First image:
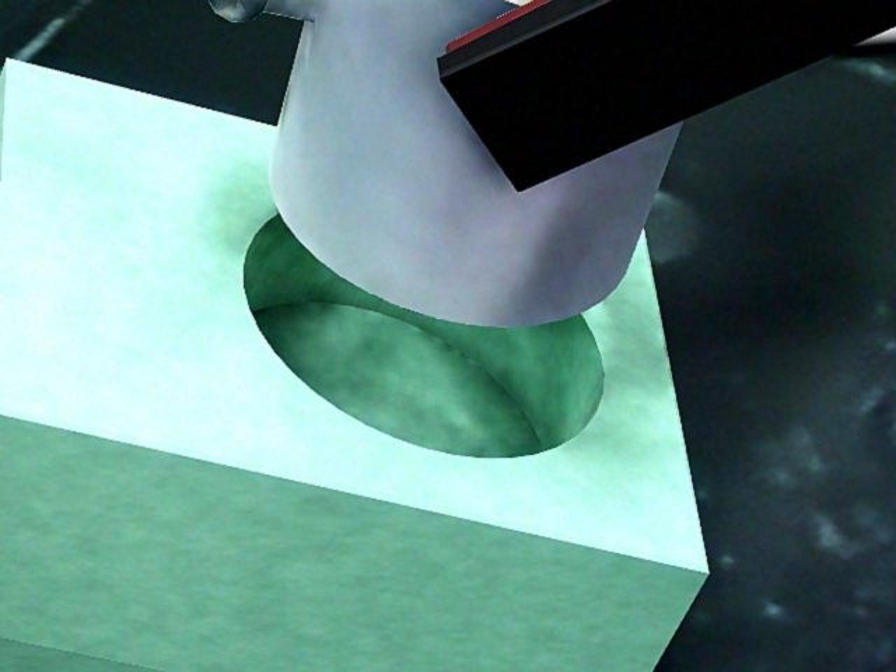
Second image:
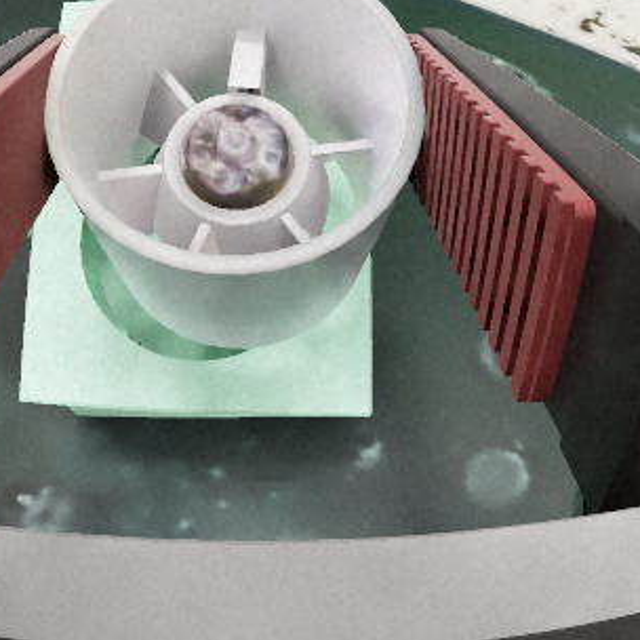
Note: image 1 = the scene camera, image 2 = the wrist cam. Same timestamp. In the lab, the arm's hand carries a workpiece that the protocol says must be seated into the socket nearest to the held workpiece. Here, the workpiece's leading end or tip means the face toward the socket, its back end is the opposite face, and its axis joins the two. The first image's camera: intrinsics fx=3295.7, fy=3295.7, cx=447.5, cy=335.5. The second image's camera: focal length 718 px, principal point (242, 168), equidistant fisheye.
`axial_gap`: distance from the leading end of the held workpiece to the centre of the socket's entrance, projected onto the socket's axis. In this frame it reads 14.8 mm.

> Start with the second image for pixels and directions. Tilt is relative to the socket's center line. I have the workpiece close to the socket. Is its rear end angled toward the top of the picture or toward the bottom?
Top

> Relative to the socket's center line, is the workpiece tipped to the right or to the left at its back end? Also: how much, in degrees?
0°

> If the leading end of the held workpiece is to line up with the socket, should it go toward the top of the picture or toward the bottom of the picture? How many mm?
0.5 mm down
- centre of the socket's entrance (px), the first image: (425, 322)
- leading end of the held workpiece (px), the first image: (451, 205)
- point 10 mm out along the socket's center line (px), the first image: (449, 272)
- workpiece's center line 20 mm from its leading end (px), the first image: (484, 98)
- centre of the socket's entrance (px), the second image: (199, 239)
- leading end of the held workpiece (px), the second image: (239, 221)
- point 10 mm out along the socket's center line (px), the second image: (195, 228)
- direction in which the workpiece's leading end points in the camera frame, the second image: [0.01, 0.42, 0.91]
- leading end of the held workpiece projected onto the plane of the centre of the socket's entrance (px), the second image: (241, 236)
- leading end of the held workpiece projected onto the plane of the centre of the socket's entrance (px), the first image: (416, 279)

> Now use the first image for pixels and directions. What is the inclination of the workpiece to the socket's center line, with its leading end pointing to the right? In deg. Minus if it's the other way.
6

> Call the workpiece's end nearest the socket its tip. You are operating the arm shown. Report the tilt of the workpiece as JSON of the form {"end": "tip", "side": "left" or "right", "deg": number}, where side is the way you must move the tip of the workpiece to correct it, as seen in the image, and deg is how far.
{"end": "tip", "side": "left", "deg": 6}
